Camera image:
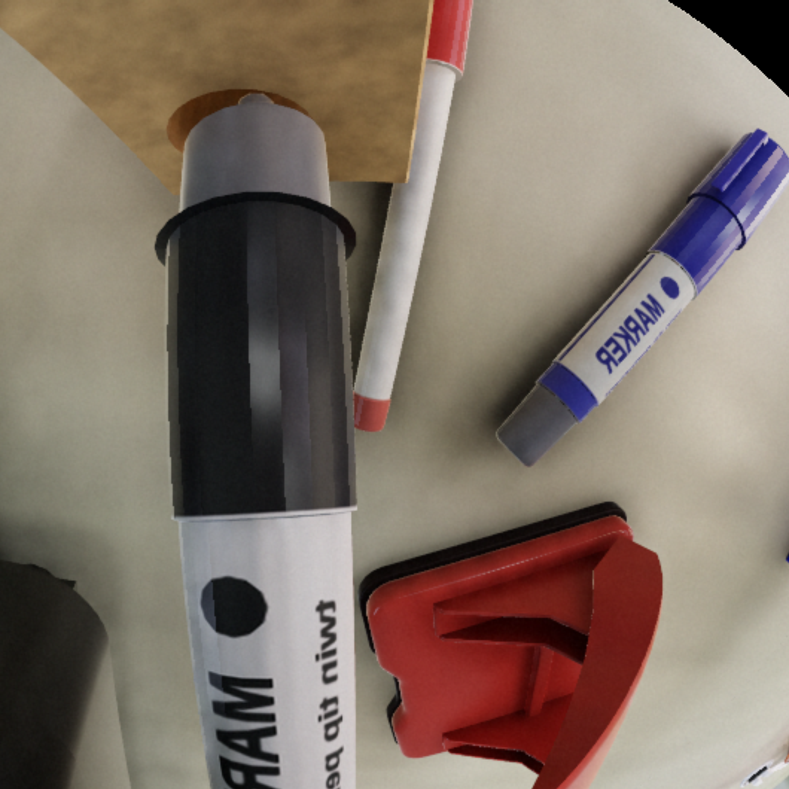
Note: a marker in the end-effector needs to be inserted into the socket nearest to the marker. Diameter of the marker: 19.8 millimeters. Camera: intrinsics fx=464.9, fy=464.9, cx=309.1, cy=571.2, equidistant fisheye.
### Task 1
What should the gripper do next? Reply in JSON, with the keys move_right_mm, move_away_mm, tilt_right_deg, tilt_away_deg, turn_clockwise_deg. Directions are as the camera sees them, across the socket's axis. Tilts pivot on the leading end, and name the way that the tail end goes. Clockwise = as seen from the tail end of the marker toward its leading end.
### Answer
{"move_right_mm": -1.3, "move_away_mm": 11.4, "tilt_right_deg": -3, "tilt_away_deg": 8, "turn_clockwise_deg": 0}
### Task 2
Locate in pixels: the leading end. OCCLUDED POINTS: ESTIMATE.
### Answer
x=255, y=98
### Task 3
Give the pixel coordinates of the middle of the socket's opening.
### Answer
x=241, y=132
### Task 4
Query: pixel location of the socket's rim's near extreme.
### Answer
x=245, y=88
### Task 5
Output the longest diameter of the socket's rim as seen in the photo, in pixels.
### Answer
151 px
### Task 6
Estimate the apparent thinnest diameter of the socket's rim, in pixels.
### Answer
78 px
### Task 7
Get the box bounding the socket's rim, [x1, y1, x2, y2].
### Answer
[166, 88, 316, 167]
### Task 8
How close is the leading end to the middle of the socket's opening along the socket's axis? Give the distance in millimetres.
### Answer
2.5 mm
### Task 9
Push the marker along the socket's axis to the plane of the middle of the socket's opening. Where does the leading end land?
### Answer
x=256, y=85
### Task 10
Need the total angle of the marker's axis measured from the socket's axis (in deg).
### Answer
8.2°
